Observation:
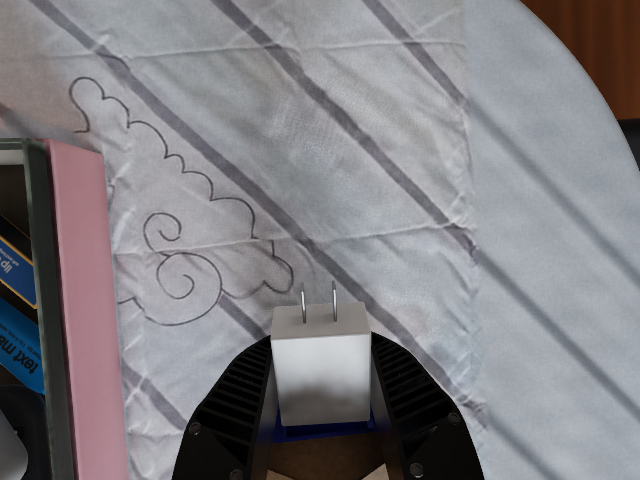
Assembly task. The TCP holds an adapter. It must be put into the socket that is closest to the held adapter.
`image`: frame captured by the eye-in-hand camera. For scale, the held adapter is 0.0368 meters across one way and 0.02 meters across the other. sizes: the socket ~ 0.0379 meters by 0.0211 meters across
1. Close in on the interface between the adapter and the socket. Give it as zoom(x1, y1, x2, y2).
zoom(210, 230, 460, 480)
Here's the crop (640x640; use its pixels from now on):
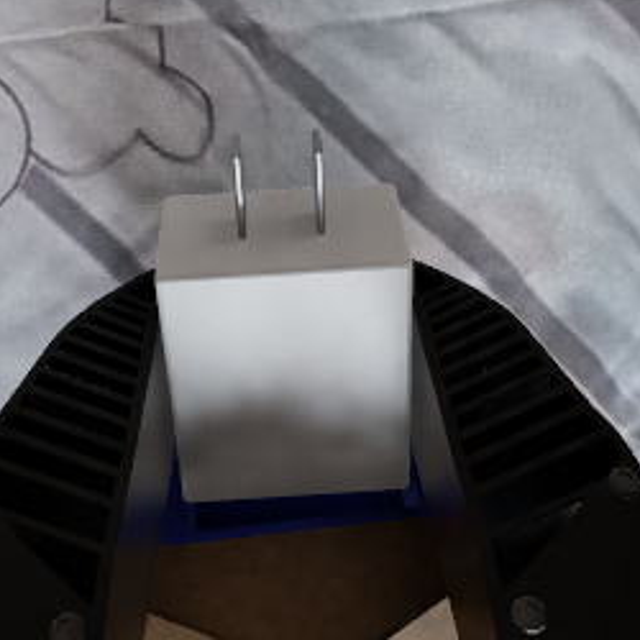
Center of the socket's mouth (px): [298, 471]
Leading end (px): [294, 448]
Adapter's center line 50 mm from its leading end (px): [280, 210]
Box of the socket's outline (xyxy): [188, 419, 420, 531]
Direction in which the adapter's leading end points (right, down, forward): [0.05, 0.90, 0.44]
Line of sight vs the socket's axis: 49°
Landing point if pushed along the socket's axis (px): [295, 471]
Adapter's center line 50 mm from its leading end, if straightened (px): [276, 182]
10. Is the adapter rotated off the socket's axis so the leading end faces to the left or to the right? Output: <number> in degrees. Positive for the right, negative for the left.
0
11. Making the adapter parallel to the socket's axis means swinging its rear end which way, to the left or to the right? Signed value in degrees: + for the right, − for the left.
0
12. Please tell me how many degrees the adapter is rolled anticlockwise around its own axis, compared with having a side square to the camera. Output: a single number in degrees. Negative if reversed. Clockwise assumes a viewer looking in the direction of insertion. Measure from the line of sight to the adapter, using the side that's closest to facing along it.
0
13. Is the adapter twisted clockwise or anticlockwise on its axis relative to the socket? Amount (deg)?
Clockwise, 3°
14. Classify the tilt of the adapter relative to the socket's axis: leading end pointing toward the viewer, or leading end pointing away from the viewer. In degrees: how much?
Away, 9°
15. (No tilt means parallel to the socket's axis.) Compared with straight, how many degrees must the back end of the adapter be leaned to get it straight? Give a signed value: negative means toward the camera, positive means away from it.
+9°
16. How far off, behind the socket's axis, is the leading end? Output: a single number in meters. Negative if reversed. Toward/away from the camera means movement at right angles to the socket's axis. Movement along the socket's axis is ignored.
0.000
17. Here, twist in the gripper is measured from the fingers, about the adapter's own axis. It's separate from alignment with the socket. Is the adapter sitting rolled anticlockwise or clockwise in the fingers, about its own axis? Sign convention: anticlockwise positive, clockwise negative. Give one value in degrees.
1
